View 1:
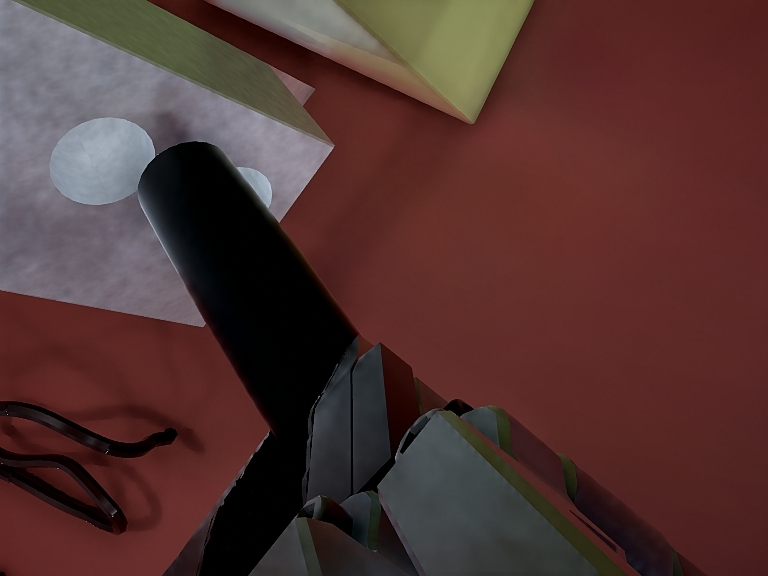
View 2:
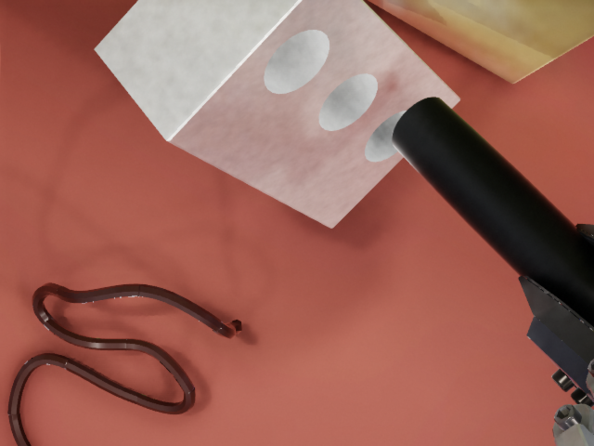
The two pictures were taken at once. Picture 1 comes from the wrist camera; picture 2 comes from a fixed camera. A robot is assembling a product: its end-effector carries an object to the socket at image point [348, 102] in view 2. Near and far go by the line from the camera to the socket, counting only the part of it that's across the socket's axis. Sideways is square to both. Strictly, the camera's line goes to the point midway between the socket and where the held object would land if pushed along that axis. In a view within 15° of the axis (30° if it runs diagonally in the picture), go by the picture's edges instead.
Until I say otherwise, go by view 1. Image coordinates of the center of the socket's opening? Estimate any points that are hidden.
[104, 162]

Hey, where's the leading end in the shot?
[184, 181]

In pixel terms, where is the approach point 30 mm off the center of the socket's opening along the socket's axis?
[150, 253]

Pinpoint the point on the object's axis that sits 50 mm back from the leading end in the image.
[299, 354]

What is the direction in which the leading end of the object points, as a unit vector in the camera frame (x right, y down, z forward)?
[-0.51, -0.64, 0.57]

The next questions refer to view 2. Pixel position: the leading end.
[416, 121]

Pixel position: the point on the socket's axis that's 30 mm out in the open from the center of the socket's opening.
[409, 168]

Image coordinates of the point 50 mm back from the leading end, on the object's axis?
[532, 234]

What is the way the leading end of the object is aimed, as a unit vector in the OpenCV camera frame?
[-0.58, -0.66, 0.47]

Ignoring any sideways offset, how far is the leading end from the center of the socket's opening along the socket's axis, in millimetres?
17 mm

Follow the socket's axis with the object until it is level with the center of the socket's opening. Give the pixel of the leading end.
[381, 85]

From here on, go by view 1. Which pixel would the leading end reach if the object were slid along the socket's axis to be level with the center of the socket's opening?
[156, 134]

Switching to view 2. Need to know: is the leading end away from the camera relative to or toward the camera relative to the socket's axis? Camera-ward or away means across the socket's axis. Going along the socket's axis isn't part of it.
Away

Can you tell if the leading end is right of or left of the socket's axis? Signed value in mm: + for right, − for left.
11

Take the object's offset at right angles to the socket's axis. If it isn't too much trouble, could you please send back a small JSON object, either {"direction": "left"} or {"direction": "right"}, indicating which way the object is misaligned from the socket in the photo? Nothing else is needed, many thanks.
{"direction": "right"}

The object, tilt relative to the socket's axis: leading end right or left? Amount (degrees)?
Left, 1 deg

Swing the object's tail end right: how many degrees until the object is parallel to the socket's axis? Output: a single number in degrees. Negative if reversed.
-1
